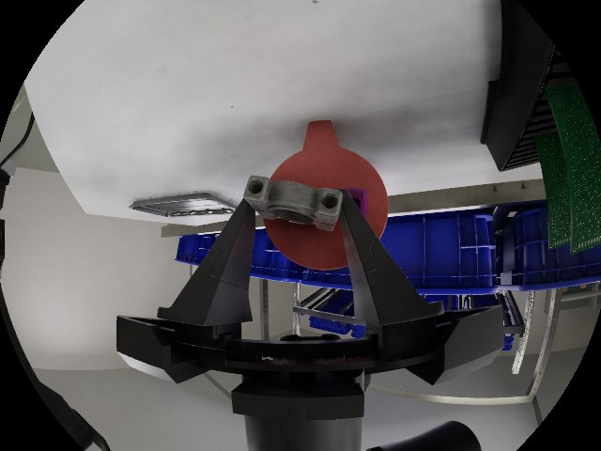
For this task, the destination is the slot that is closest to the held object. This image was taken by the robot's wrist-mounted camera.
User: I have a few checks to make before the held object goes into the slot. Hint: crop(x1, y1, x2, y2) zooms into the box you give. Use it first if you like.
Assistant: crop(210, 130, 450, 370)
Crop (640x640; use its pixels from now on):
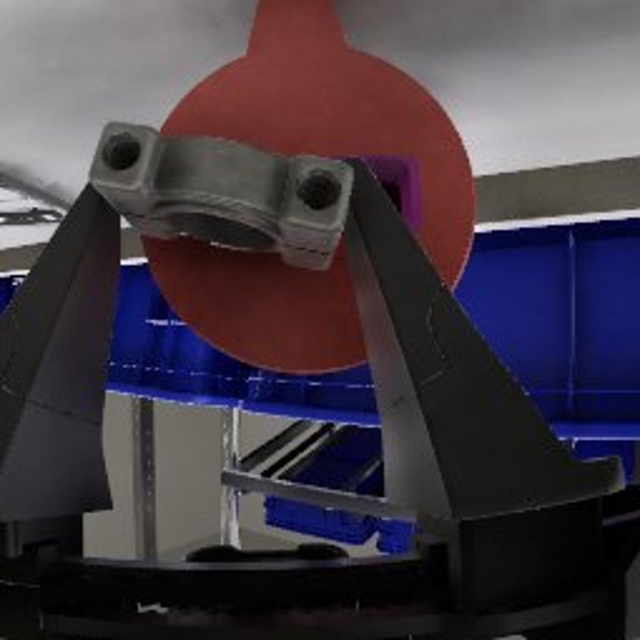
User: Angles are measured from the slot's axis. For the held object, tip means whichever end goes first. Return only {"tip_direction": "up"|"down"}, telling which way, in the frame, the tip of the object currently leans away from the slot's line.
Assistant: {"tip_direction": "down"}
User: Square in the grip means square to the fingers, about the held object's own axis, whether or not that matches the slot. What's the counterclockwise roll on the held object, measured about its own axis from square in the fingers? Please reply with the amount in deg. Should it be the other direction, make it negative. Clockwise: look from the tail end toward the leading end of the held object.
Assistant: -15
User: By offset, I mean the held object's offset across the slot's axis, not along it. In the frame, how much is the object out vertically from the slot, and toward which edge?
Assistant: 7.3 mm, toward the bottom edge
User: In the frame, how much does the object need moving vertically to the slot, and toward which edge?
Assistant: 7.3 mm, toward the top edge
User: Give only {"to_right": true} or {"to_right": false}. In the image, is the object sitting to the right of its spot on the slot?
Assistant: {"to_right": false}
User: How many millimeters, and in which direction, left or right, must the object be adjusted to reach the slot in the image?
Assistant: 16.8 mm, right
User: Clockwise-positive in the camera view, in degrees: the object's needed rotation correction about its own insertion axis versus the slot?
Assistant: -13°
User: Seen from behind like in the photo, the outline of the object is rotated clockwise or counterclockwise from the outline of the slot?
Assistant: clockwise
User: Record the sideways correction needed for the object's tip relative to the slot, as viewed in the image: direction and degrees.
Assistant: Right, 6°
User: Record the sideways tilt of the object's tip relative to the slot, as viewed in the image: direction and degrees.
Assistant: Left, 6°
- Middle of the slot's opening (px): (304, 197)
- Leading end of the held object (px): (234, 227)
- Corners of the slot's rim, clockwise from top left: (199, 167), (408, 156), (413, 231), (199, 239)
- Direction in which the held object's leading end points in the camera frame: [0.08, 0.22, 0.97]
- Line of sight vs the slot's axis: 13°
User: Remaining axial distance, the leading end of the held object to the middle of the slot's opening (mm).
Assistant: Unclear from nearly end-on: probably 0 to 5 mm. A side view would settle it.
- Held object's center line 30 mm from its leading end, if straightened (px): (205, 202)
